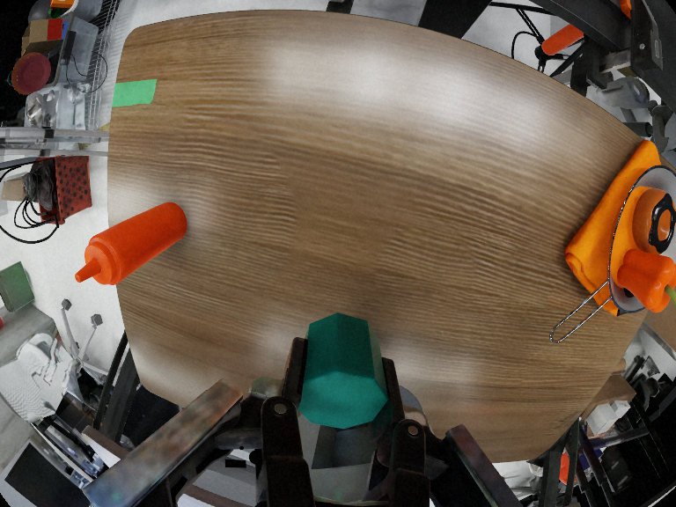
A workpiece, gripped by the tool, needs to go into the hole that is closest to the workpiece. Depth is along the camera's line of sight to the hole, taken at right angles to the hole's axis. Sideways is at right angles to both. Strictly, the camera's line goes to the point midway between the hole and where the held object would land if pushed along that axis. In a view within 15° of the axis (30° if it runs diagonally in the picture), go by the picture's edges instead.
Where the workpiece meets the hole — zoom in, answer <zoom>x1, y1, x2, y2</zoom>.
<zoom>280, 287, 500, 507</zoom>
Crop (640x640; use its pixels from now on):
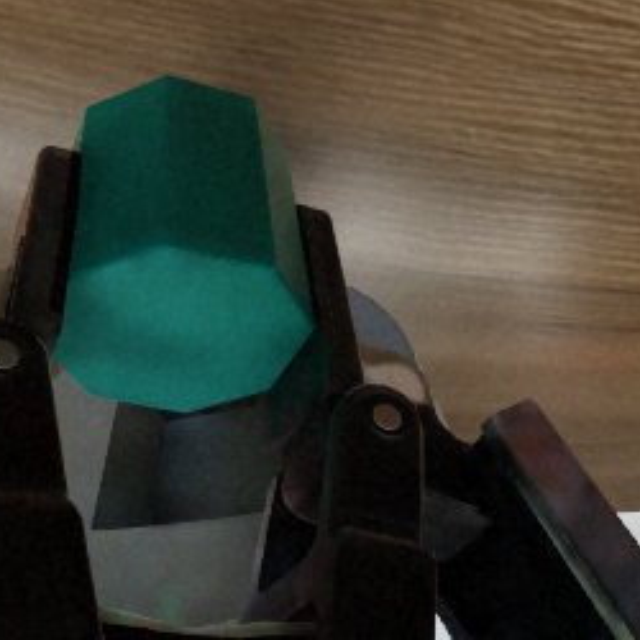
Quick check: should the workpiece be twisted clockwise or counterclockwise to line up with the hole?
clockwise
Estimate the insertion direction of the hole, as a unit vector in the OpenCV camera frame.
[0.42, 0.87, 0.26]
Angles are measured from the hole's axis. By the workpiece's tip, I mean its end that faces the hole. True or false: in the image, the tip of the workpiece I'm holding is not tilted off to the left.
True
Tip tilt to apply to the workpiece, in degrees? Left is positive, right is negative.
+3°
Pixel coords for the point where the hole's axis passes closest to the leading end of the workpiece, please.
[126, 341]
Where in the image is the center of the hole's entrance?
[197, 432]
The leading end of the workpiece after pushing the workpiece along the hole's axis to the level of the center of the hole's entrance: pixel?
[285, 403]
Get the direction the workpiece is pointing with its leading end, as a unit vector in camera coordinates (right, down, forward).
[0.45, 0.83, 0.33]
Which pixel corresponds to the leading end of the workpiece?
[223, 309]
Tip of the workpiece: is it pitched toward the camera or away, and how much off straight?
Away, 3°
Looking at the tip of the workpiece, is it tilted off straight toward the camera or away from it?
Away
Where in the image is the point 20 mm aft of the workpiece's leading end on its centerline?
[172, 239]
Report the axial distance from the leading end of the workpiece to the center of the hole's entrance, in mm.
30.9
